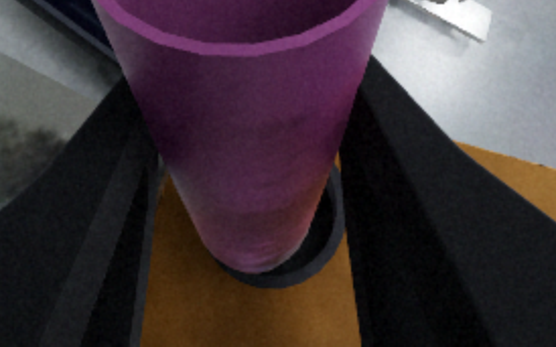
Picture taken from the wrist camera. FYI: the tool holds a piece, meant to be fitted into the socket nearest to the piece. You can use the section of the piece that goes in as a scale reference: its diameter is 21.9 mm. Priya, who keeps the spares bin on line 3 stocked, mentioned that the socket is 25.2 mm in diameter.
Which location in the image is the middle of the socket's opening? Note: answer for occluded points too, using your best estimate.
(271, 202)
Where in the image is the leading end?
(253, 224)
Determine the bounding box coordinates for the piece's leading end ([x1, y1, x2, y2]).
[206, 177, 301, 275]
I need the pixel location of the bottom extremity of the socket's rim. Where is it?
(272, 276)
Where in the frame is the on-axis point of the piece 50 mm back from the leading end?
(249, 81)
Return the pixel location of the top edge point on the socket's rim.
(271, 136)
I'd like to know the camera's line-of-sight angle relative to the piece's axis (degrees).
21°
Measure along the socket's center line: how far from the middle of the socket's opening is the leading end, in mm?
Hard to tell from nearly end-on: about 0 to 10 mm. A look from the side would settle it.
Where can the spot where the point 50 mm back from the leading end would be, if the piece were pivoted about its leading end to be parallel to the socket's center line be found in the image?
(242, 145)
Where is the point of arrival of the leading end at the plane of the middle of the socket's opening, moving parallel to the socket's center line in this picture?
(254, 229)
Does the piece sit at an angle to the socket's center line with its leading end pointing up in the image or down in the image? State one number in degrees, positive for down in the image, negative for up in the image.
10
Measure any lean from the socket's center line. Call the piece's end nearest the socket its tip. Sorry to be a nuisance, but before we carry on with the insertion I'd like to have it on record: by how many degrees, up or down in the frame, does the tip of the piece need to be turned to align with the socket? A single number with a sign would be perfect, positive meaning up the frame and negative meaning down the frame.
+10°
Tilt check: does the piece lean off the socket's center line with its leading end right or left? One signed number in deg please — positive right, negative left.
-1
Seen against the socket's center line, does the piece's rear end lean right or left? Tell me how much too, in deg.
Right, 1°
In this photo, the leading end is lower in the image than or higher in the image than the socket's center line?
Lower
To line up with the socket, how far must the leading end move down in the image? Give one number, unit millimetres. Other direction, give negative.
-4.7
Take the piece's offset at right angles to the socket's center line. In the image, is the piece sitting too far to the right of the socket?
No
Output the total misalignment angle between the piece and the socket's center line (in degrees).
10°
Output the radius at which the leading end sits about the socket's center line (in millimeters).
5.8 mm
